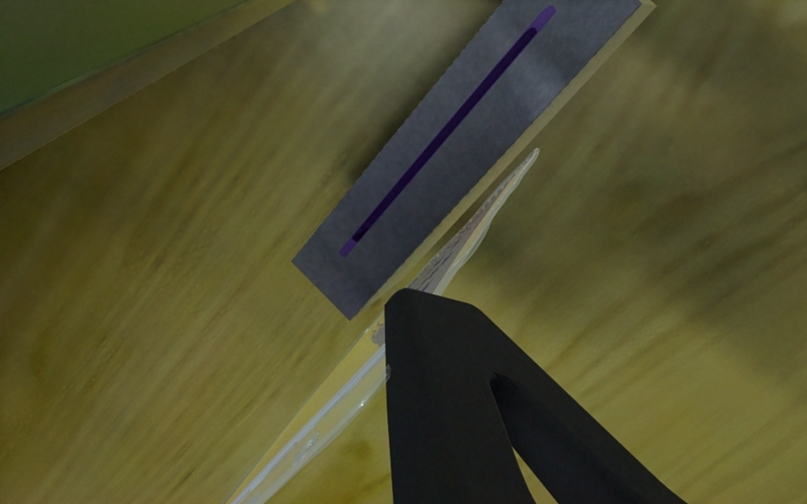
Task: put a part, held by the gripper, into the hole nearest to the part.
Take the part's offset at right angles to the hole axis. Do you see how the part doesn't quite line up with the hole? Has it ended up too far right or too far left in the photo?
It's ended up too far right.
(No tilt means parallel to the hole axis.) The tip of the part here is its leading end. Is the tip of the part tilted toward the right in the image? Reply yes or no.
no
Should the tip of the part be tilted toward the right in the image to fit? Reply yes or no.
yes
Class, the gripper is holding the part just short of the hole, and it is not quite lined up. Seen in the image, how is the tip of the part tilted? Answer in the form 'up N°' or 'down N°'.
up 4°
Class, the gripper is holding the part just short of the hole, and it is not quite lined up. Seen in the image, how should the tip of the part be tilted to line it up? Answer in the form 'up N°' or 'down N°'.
down 4°
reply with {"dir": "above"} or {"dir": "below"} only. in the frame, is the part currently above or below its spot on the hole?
{"dir": "below"}
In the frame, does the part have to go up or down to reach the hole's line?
It has to go up in the frame.
